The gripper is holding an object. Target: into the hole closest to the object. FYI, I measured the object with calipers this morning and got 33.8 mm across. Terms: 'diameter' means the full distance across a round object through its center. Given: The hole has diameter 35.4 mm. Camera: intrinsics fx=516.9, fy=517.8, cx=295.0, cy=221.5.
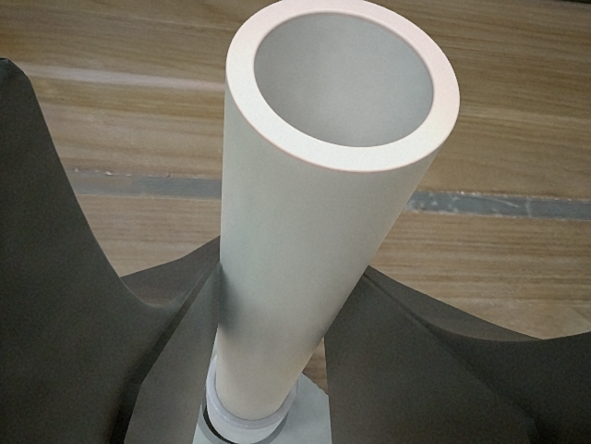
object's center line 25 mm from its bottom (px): [249, 390]

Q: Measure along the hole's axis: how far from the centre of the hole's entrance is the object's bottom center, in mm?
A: Can't tell exactly when looking along the axis: probably 0 to 22 mm. A side view would help.

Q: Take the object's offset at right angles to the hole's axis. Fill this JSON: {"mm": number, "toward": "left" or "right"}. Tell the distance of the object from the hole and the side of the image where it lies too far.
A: {"mm": 1.4, "toward": "right"}

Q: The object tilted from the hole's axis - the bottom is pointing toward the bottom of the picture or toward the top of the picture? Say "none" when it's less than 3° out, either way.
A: none

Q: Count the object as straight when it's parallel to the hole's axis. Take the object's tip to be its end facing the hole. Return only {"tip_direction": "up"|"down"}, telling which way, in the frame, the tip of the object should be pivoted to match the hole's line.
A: {"tip_direction": "down"}
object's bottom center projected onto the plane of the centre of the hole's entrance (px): [245, 403]
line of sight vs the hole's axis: 13°

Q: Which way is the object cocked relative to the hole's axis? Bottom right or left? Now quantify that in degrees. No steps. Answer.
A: 0°
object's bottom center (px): [246, 402]
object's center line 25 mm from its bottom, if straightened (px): [249, 388]

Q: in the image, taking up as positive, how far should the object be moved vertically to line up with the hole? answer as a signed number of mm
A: +0.8 mm
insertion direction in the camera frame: [-0.14, 0.52, 0.84]
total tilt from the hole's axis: 2°
